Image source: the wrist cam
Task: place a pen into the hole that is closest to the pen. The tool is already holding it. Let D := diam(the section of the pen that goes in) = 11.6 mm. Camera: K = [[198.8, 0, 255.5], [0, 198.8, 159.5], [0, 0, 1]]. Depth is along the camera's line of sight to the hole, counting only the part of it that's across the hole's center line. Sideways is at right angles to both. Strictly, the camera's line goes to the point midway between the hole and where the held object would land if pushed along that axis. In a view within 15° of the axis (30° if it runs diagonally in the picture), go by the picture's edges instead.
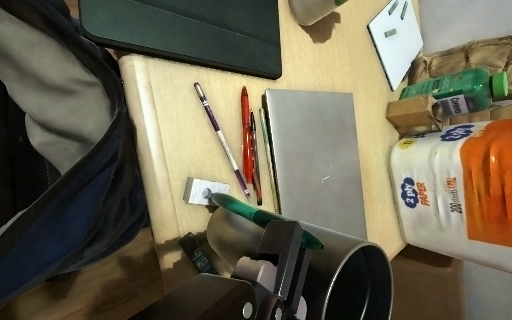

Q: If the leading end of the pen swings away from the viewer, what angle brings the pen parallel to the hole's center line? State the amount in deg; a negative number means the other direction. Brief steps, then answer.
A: If it were straight, the pen would be seen about 22° from end-on
It's seen about 25° from end-on
Its tail end leans 25 - 22 = 3° away from the viewer, so its leading end points toward the viewer
So: 3
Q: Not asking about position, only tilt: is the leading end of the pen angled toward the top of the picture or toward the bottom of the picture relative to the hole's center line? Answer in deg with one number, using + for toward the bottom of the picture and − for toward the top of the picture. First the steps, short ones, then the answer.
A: Leading end at [213, 195]
50 mm back along its center line: [234, 205]
If it were straight, that would be at [233, 203]
The difference has a component of 2.1 px toward the bottom of the picture
At about 1.16 px/mm, that's 2.1 / 1.16 = 1.8 mm
Its tail end leans asin(1.8 / 50) = 2° that way, so its leading end points toward the top of the picture
So: -2
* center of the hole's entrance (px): [206, 193]
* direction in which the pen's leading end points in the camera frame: [-0.56, -0.03, 0.83]
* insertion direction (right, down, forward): [-0.54, 0.02, 0.84]
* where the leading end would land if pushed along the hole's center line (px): [207, 193]
